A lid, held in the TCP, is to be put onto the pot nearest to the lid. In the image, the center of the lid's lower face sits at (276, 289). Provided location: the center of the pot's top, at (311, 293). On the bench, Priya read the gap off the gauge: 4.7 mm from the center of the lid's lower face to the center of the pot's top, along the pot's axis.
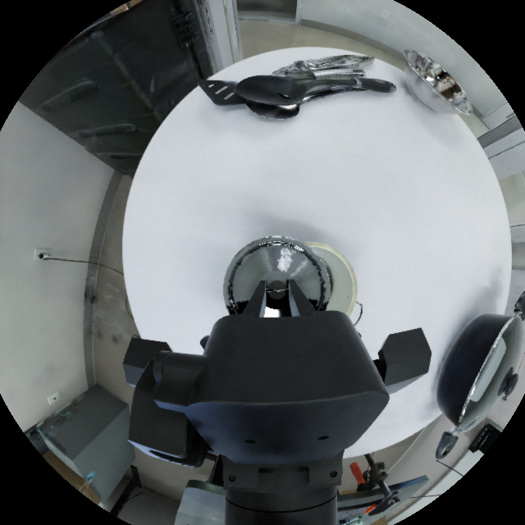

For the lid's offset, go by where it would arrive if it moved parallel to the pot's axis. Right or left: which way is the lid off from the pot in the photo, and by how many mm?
Left, 34 mm

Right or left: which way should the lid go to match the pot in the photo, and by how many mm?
Right, 34 mm

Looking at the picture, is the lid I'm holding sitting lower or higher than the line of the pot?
higher

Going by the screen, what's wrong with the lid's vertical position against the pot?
It's high

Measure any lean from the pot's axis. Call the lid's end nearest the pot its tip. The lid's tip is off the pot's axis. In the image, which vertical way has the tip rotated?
Down

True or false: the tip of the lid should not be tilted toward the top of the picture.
False

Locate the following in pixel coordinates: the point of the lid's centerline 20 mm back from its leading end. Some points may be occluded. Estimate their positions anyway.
(277, 290)

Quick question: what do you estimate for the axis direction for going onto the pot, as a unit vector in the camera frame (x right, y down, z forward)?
[0.02, 0.00, 1.00]

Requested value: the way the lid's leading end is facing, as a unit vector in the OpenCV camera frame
[0.05, 0.09, 0.99]

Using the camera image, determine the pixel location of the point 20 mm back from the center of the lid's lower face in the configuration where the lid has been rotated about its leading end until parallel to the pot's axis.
(278, 293)

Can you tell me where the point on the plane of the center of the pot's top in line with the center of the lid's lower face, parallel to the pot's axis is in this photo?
(276, 289)
